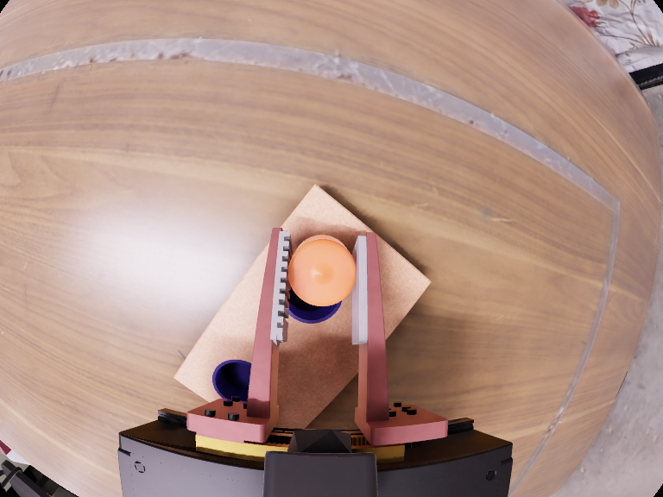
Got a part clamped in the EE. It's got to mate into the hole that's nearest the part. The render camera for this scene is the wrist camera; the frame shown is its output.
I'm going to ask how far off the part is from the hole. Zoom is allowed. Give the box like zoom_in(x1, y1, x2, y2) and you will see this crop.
zoom_in(250, 180, 430, 360)
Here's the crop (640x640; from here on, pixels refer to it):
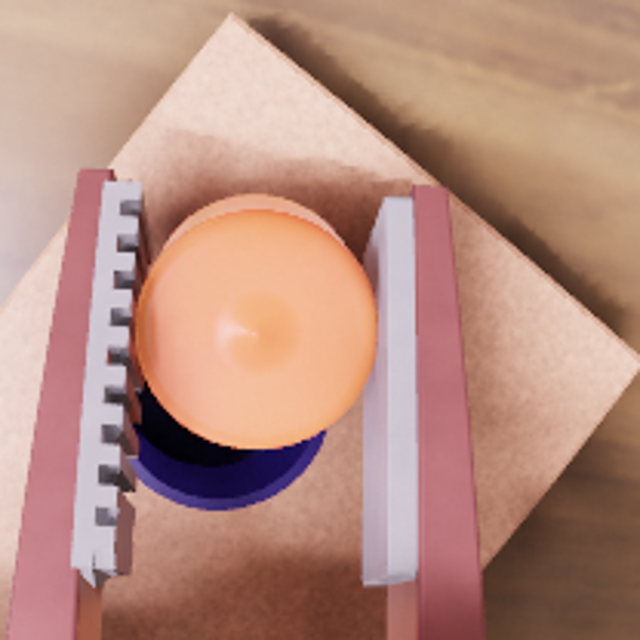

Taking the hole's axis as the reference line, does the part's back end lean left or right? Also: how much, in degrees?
Left, 5°

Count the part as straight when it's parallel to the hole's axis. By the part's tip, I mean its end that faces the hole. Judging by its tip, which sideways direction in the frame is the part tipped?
Right

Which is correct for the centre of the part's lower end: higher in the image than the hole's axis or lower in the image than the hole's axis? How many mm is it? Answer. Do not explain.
Higher, 15.6 mm

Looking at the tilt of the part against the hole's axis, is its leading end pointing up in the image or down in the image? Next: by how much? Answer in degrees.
Up, 1°

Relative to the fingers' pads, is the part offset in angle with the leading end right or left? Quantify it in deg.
0°

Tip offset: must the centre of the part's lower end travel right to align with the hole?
No
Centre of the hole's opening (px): (219, 404)
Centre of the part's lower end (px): (254, 298)
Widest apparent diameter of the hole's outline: 200 px
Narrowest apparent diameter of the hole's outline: 192 px
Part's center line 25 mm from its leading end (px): (257, 335)
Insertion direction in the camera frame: [-0.14, -0.09, 0.99]
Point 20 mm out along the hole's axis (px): (231, 446)

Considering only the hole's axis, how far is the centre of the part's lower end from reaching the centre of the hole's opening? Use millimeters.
Hard to tell when looking along the axis: probably 0 to 11 mm. A side view would help.
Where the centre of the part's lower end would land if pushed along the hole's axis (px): (251, 292)
